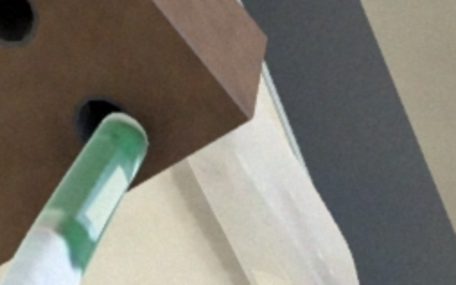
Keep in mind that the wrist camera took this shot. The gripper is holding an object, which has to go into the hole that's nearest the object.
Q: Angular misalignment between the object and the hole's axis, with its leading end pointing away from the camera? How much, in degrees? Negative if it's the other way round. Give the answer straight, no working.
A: -7
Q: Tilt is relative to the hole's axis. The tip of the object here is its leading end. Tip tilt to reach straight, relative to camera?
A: 7° away from the camera.
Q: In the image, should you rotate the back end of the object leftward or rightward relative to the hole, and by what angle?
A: Rightward, 8°
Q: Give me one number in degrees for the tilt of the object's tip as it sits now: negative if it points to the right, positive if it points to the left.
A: -8°
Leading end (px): [125, 136]
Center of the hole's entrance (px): [104, 128]
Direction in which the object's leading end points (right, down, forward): [0.32, -0.57, 0.76]
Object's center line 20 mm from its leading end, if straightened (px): [107, 192]
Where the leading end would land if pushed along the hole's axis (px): [126, 130]
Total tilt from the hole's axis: 10°
